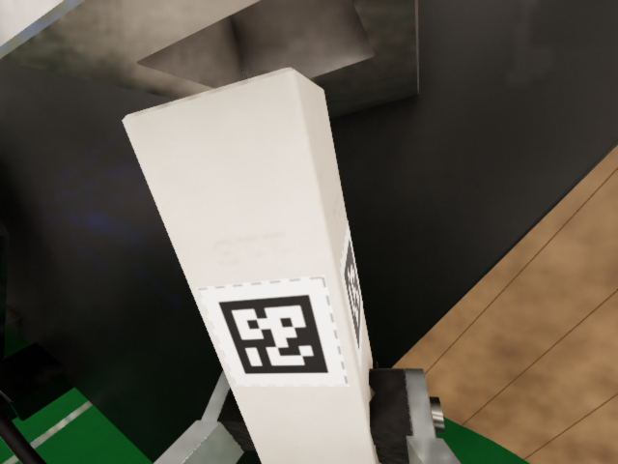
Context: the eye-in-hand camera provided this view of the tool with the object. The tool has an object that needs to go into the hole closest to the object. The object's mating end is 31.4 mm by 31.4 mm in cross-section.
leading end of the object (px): [239, 99]
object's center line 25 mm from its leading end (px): [270, 213]
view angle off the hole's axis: 69°
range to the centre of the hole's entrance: 6.1 cm
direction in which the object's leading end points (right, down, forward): [-0.21, -0.92, -0.33]
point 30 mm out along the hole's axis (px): [306, 218]
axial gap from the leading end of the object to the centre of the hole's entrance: 4 mm
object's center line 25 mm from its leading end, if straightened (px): [265, 217]
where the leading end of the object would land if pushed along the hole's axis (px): [234, 78]
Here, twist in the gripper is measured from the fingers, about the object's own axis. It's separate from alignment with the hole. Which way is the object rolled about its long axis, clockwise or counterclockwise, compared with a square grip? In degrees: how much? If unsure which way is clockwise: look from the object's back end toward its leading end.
1° clockwise
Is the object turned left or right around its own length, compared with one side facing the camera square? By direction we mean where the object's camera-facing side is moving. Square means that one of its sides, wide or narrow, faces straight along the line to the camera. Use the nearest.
left
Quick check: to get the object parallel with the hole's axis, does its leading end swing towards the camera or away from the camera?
away
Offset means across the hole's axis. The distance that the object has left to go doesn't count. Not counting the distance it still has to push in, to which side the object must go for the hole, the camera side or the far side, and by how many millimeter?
To the camera side, 6 mm.
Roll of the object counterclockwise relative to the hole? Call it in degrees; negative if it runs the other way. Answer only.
-9
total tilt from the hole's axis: 8°
